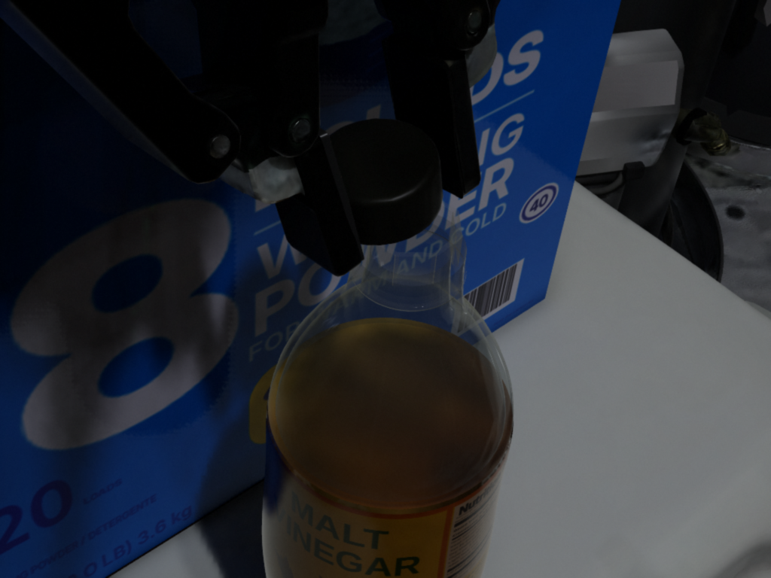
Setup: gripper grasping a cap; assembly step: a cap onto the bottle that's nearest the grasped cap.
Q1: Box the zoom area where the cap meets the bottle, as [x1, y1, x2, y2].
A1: [230, 30, 500, 300]
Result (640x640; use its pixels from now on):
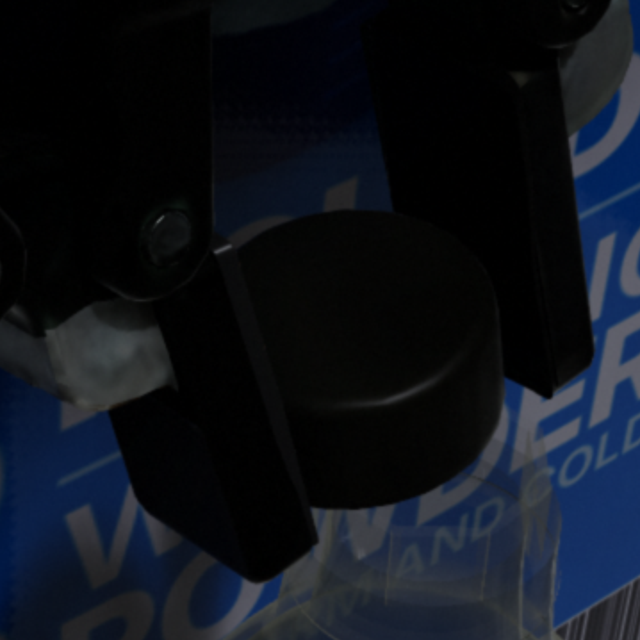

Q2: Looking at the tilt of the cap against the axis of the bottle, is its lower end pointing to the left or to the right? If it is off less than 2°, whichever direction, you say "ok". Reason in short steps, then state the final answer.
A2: Lower end at x=354, y=400
10 mm back along its center line: x=346, y=327
If it were straight, that would be at x=361, y=321
The difference has a component of 14.3 px to the left
At about 10.34 px/mm, that's 14.3 / 10.34 = 1.4 mm
Its upper end leans asin(1.4 / 10) = 8° that way, so its lower end points to the right
=> right

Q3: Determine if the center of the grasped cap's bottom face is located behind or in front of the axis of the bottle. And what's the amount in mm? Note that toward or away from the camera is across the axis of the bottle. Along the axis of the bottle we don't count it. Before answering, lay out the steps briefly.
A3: Lower end at x=354, y=400, bottle at x=432, y=456
Gap along the axis ≈ 3.7 mm
Pushed straight on, it lands at x=351, y=428
Its miss has a component of 19.4 px away from the viewer
Scale that way ≈ 6.56 px/mm
Offset = 19.4 / 6.56 = 3.0 mm
=> behind, 3.0 mm

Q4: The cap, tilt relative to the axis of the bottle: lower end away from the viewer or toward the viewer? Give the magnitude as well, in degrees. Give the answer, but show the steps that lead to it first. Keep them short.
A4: If it were straight, the cap would be seen about 50° from end-on
It's seen about 45° from end-on
Its upper end leans 50 - 45 = 5° toward the viewer, so its lower end points away from the viewer
=> away, 5°

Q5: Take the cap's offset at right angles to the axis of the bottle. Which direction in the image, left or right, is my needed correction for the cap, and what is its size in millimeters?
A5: Right, 8.3 mm

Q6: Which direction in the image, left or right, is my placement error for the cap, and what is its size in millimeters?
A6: Left, 8.3 mm
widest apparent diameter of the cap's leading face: 301 px
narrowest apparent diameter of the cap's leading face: 212 px
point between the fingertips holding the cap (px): x=370, y=450
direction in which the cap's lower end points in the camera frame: [0.07, 0.65, 0.76]
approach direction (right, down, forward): [-0.07, 0.71, 0.70]
